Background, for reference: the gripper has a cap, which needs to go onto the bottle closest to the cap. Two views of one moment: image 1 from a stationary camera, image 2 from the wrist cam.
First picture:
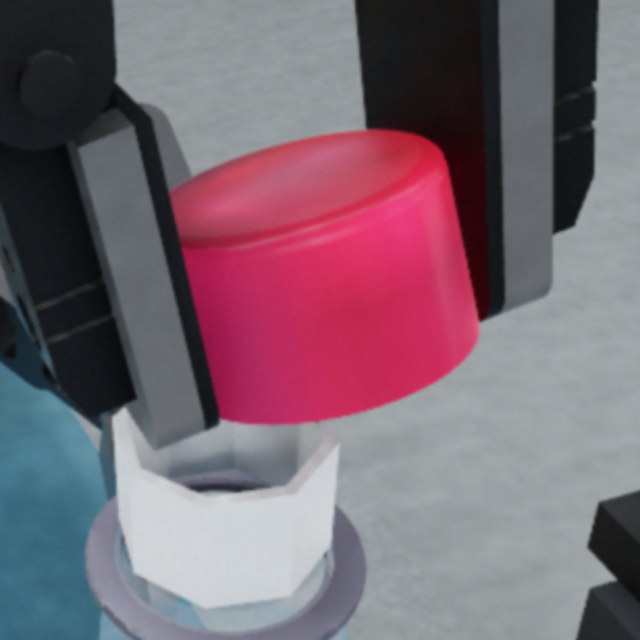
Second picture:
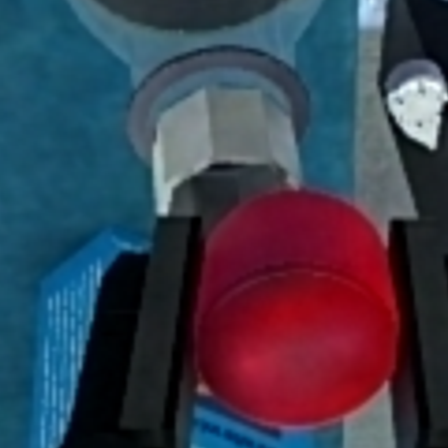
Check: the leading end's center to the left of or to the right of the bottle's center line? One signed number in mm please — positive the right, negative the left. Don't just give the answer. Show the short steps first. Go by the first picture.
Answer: Leading end at x=324, y=352, bottle at x=222, y=429
Gap along the axis ≈ 11.2 mm
Pushed straight on, it lands at x=318, y=433
Its miss has a component of 95.8 px to the right
Scale that way ≈ 9.47 px/mm
Offset = 95.8 / 9.47 = 10.1 mm
Final answer: +10.1
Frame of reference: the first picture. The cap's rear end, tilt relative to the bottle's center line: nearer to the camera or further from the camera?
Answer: further
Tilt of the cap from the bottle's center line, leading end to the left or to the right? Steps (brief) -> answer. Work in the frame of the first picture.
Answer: Leading end at x=324, y=352
10 mm back along its center line: x=302, y=264
If it were straight, that would be at x=329, y=272
The difference has a component of 26.9 px to the left
At about 10.5 px/mm, that's 26.9 / 10.5 = 2.6 mm
Its rear end leans asin(2.6 / 10) = 15° that way, so its leading end points to the right
Final answer: right
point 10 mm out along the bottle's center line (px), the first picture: x=223, y=359
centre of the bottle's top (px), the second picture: x=231, y=205
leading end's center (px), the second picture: x=295, y=272
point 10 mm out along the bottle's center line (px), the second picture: x=237, y=254
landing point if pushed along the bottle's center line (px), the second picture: x=285, y=217
